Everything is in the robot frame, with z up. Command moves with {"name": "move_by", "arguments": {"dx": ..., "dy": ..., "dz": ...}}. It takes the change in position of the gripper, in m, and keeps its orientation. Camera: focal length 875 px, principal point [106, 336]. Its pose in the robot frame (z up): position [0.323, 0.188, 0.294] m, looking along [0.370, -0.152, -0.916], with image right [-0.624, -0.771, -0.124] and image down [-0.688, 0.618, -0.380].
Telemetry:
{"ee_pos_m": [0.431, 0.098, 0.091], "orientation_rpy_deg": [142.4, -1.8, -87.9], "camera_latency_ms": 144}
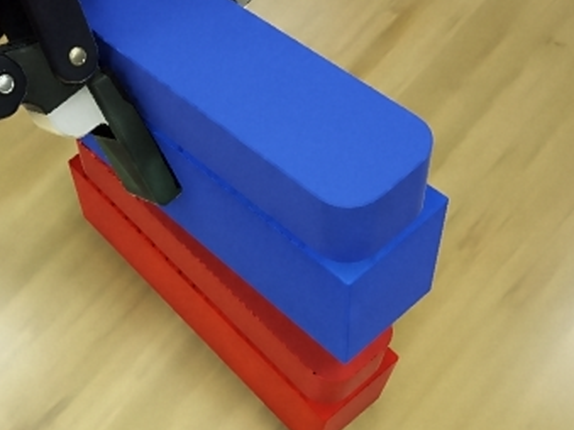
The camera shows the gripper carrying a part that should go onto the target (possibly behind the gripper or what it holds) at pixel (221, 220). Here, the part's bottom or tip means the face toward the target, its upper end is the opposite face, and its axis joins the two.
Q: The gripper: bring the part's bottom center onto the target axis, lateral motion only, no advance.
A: {"name": "move_by", "arguments": {"dx": 0.000, "dy": 0.000, "dz": 0.000}}
